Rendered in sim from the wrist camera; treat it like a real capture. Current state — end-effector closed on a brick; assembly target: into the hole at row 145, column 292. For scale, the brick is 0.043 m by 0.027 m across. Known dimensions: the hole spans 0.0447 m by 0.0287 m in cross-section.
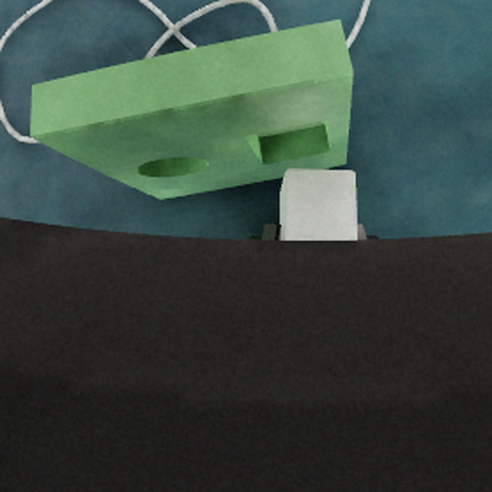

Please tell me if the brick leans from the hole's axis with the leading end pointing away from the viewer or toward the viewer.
Away

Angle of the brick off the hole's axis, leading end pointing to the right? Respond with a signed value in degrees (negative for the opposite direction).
+11

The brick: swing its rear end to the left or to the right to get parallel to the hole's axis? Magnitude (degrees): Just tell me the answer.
Right, 11°

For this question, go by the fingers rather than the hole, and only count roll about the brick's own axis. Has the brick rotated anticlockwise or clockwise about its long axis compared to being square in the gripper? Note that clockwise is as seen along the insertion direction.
Clockwise

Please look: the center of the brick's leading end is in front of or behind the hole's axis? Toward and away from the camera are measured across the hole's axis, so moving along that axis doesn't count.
Behind

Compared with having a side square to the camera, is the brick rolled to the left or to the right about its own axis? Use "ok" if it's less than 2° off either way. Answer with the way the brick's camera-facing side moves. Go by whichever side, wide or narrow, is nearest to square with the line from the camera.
Right

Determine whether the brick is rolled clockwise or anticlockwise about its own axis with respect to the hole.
Clockwise

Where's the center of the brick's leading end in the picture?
[314, 180]

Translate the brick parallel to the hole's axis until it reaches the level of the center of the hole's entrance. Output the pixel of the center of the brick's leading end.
[309, 157]

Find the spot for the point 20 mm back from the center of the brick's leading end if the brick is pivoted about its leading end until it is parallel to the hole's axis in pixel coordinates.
[324, 226]
